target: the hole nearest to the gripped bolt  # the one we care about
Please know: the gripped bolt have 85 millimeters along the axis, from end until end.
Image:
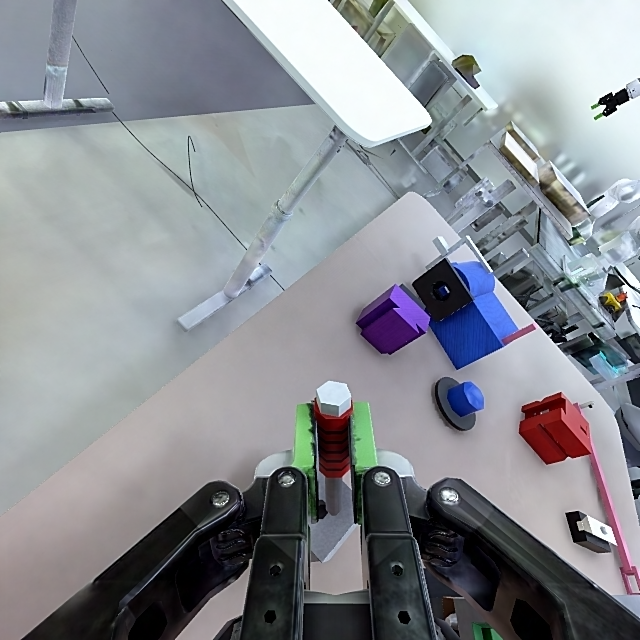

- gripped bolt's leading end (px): (333, 511)
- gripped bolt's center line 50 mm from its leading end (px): (333, 450)

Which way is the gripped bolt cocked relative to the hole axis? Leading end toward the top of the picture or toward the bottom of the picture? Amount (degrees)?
down, 24°

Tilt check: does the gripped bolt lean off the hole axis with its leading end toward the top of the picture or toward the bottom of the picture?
down

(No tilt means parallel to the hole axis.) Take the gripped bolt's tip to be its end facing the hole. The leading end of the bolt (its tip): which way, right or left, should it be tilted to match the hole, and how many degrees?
Right, 4°
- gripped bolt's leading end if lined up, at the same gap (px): (317, 508)

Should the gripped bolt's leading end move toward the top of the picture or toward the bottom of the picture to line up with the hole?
up
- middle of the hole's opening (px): (319, 509)
